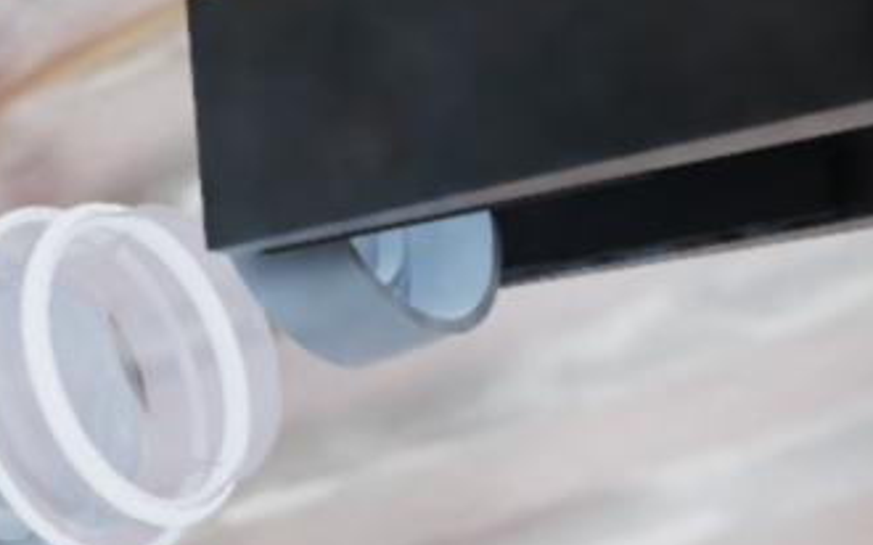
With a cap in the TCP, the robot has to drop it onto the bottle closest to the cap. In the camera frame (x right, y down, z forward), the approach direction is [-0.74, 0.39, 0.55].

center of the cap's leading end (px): (302, 207)
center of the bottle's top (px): (191, 339)
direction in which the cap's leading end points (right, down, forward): [-0.73, 0.40, 0.55]
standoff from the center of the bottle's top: 17.4 mm
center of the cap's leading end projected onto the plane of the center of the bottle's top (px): (171, 263)

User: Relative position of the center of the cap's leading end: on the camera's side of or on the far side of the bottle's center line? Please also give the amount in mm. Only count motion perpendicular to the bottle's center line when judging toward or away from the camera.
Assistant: far side, 1.9 mm

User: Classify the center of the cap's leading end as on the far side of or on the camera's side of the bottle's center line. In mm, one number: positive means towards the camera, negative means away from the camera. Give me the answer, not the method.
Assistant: -1.9

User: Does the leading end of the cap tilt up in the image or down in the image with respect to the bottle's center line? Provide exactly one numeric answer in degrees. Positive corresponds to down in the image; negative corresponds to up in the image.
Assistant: 0

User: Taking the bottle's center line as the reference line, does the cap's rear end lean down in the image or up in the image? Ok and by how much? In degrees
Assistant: 0°
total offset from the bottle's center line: 8.3 mm
